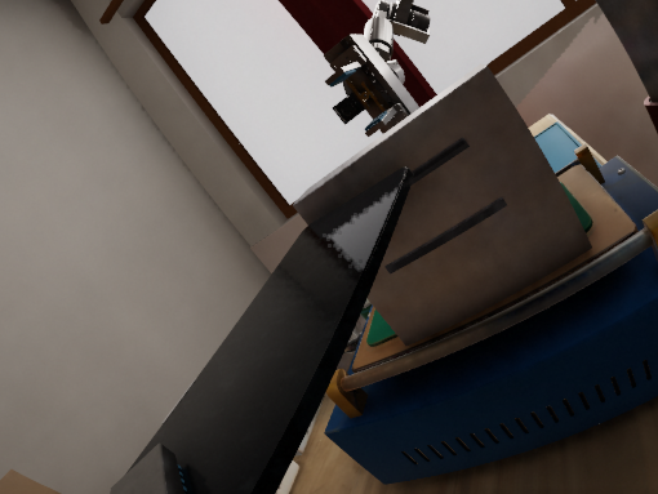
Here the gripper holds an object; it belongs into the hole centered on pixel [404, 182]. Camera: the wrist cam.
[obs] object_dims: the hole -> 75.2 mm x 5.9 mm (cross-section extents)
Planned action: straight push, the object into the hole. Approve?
Not yet. Tilt the object's tail end 2.1 degrees to the right and 11.7 degrees nearer to the camera, pivoting on its leading end. Move the object 19.6 mm to the right and 16.1 mm nearer to the camera. Then push it straight in.
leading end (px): (355,201)
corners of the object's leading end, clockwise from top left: (308,224), (405,164), (412,172), (313,231)
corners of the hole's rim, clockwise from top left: (344,215), (462,136), (469,146), (351,223)
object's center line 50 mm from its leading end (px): (319,263)
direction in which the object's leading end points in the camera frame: [0.38, -0.48, 0.79]
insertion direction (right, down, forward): [0.30, -0.32, 0.90]
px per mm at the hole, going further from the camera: 1.9
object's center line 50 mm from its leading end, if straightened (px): (330,246)
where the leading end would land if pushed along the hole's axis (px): (358,195)
